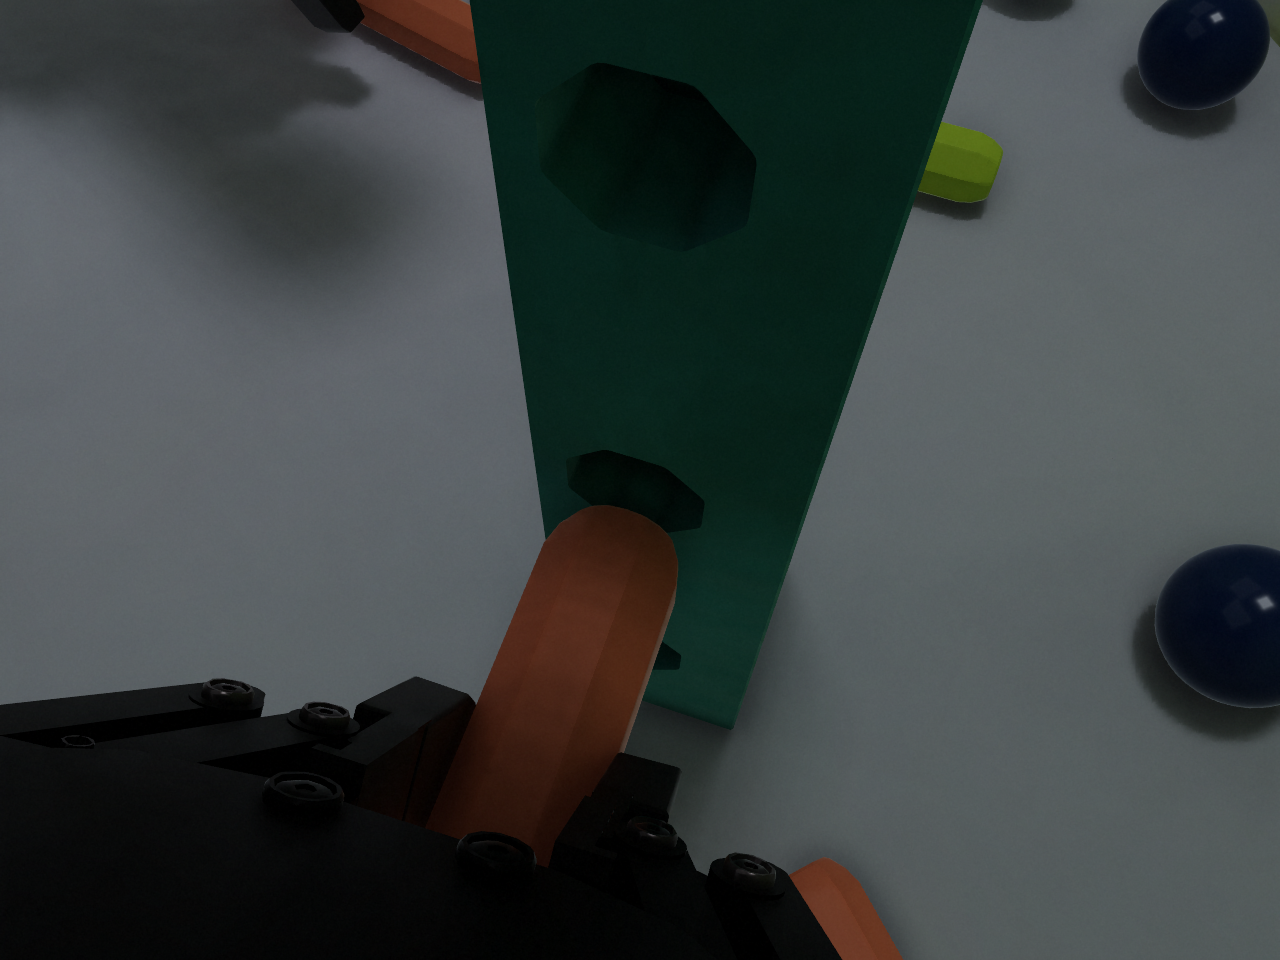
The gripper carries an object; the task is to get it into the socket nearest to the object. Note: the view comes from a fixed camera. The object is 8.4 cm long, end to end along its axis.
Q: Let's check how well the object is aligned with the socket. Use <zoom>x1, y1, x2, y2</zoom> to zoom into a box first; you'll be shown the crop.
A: <zoom>410, 300, 1070, 960</zoom>
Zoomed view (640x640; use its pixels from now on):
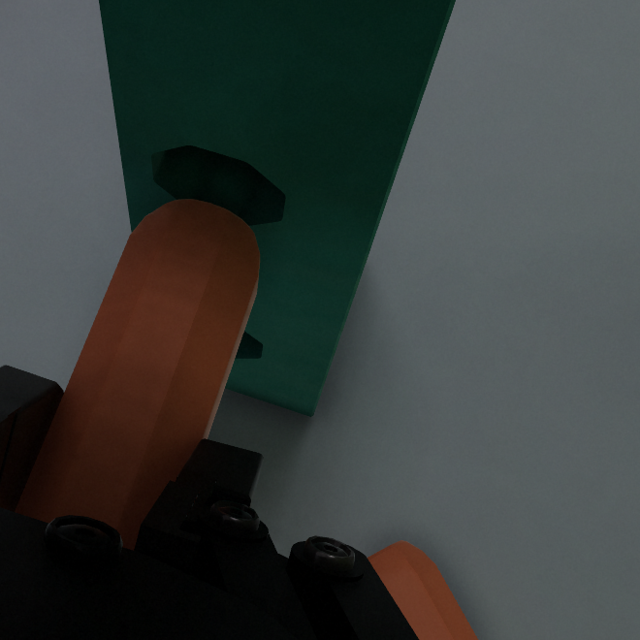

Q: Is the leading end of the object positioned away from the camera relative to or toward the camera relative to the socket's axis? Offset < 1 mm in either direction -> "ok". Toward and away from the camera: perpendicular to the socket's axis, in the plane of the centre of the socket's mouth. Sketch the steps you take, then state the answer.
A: Leading end at (209, 223), socket at (217, 187)
Gap along the axis ≈ 4.4 mm
Pushed straight in, it lands at (219, 197)
Its miss has a component of 7.9 px away from the camera
Scale that way ≈ 3.07 px/mm
Offset = 7.9 / 3.07 = 2.6 mm
Answer: away

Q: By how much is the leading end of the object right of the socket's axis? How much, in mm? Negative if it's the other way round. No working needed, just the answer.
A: 0.8
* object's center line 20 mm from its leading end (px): (161, 350)
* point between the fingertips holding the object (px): (122, 466)
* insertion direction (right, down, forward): [0.32, -0.83, 0.46]
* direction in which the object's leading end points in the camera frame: [0.32, -0.83, 0.45]
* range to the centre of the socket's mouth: 14.8 cm
